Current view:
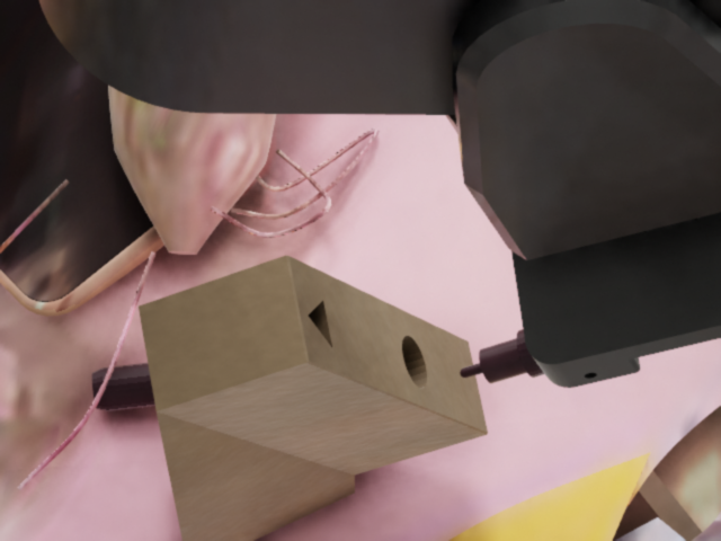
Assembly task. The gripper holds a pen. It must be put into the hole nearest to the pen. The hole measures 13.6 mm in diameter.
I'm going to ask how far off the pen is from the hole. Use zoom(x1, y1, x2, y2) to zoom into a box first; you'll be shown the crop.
zoom(370, 330, 540, 500)
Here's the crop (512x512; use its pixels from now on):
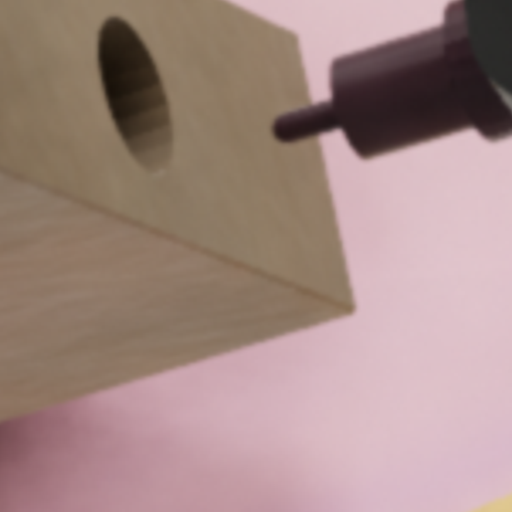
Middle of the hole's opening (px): x=135, y=95
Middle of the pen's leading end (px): x=273, y=132
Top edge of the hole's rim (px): x=110, y=16
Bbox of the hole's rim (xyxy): [98, 16, 173, 175]
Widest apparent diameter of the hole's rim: 167 px
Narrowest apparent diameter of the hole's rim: 58 px
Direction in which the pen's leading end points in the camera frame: [-0.88, 0.29, 0.36]
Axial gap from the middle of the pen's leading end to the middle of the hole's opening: 10.5 mm
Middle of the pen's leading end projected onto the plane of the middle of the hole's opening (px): x=157, y=169
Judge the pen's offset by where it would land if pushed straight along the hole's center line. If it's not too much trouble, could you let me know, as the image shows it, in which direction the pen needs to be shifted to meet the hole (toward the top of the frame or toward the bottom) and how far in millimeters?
Toward the top of the frame, 6.3 mm
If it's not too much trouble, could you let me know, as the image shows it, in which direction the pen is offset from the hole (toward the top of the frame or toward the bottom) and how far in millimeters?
Toward the bottom of the frame, 6.3 mm
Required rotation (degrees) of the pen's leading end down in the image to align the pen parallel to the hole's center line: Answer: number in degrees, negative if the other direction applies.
0
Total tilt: 1 degree
